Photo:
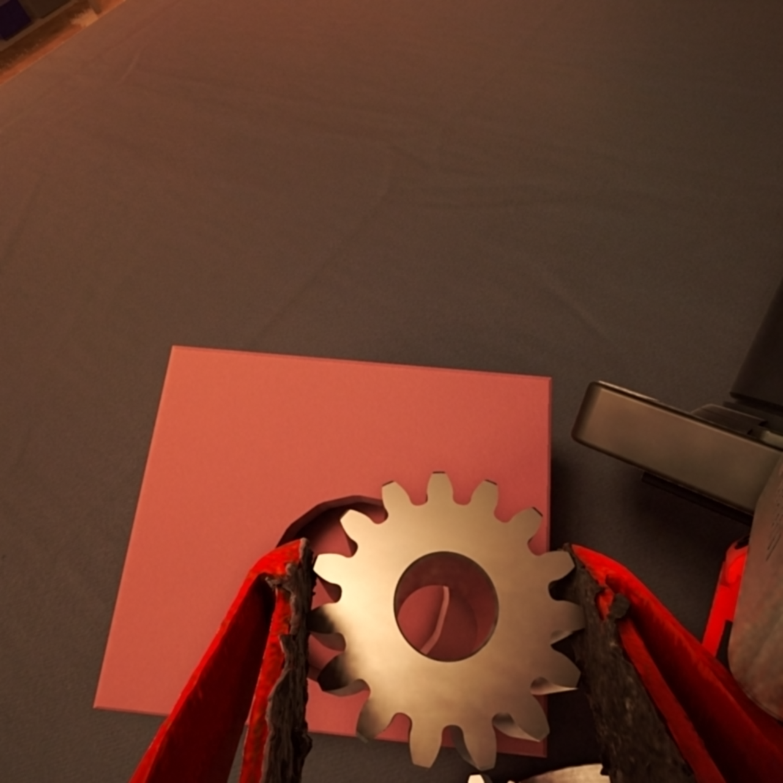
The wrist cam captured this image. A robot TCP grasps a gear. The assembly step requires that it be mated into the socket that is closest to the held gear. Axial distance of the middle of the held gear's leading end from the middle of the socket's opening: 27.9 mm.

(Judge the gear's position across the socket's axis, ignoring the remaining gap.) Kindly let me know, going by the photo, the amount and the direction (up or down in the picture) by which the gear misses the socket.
Down, 6.0 mm
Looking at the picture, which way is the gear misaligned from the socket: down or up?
Down
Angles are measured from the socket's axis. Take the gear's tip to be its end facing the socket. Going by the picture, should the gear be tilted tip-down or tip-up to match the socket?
tip-up
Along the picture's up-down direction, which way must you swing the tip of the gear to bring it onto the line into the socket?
Upward
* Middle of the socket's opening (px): (355, 589)
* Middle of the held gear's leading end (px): (436, 627)
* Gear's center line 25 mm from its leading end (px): (445, 604)
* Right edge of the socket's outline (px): (449, 589)
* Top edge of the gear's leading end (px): (433, 516)
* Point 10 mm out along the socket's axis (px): (352, 590)
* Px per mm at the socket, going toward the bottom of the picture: 4.5
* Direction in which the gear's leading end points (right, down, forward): [0.02, 0.49, 0.87]
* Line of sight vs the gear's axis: 8 deg
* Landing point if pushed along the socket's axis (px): (429, 616)
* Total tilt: 12 deg
